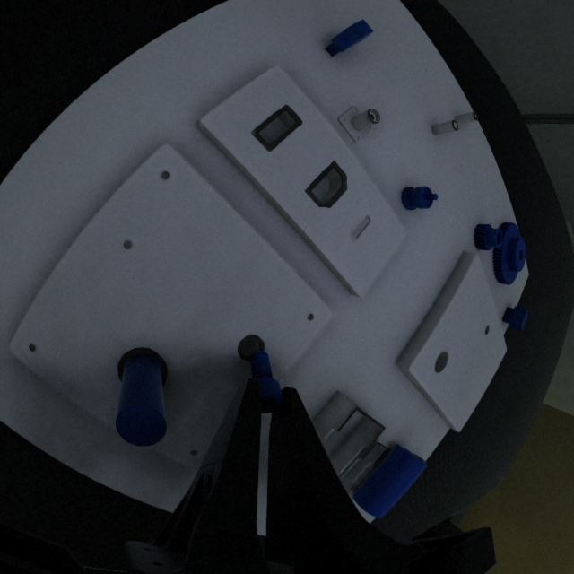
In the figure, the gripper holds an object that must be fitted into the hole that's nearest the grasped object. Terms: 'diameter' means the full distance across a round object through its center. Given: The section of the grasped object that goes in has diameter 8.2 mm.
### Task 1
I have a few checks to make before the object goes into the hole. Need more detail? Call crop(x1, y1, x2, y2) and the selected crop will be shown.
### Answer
crop(210, 310, 310, 410)
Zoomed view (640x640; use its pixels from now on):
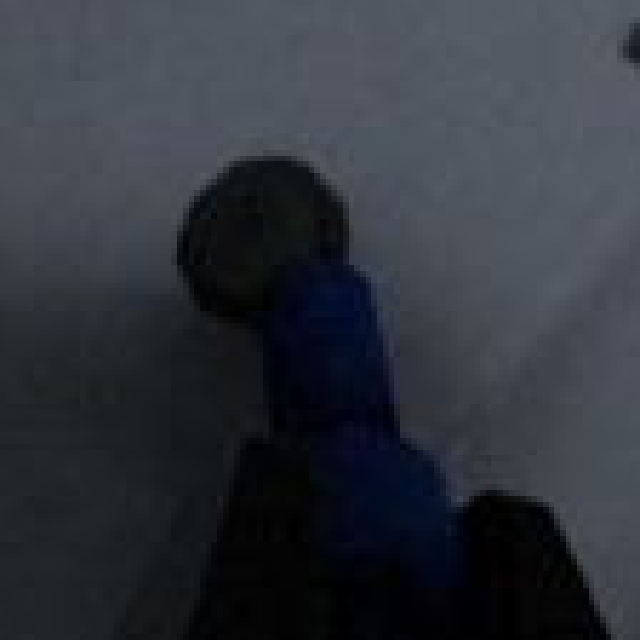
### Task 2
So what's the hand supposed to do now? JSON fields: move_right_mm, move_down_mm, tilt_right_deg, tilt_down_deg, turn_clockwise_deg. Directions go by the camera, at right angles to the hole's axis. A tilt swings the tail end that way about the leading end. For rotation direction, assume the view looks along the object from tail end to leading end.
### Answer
{"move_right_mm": -2.7, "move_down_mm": -3.6, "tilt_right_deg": 14, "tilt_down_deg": -15, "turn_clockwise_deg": 0}
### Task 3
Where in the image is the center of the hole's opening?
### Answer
(264, 245)
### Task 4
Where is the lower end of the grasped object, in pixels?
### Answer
(314, 300)
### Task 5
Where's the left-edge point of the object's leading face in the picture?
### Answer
(255, 300)
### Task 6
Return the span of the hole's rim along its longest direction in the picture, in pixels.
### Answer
125 px
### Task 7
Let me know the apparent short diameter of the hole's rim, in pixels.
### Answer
111 px
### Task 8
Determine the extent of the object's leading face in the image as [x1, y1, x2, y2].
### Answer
[256, 253, 372, 345]
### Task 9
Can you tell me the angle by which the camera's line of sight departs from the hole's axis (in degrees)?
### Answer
28 deg
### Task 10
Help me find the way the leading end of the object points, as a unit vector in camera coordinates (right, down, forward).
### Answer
[-0.17, -0.42, 0.89]
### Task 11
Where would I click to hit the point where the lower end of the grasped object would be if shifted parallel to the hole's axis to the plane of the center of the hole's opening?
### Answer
(302, 286)
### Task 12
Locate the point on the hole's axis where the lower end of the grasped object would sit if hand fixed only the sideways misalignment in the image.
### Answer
(276, 258)
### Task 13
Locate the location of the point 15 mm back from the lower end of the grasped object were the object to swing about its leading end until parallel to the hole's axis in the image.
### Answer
(395, 389)
